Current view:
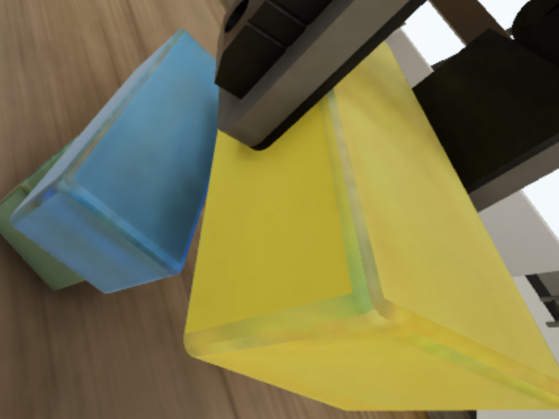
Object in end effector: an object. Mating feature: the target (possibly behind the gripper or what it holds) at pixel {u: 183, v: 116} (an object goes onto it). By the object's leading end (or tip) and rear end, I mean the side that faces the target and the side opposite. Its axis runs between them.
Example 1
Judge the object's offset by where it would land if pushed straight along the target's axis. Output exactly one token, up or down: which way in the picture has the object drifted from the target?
down
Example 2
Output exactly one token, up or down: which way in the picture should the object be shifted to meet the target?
up
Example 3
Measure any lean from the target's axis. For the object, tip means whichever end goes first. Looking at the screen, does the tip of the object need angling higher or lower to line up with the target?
Higher
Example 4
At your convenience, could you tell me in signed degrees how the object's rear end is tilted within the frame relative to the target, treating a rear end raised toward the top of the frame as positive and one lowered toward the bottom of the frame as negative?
+7°
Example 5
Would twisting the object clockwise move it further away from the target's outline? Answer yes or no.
No
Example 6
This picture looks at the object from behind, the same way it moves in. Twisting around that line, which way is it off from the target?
Counterclockwise.
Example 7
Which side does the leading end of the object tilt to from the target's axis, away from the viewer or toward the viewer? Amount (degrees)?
5° away
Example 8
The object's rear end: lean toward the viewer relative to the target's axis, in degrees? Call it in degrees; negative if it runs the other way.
5
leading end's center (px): (269, 176)
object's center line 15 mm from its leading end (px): (322, 144)
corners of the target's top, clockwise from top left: (181, 24), (244, 85), (186, 278), (60, 180)
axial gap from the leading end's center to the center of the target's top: 15 mm
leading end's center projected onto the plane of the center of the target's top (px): (221, 196)
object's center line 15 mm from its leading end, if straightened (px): (330, 150)
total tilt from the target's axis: 8°
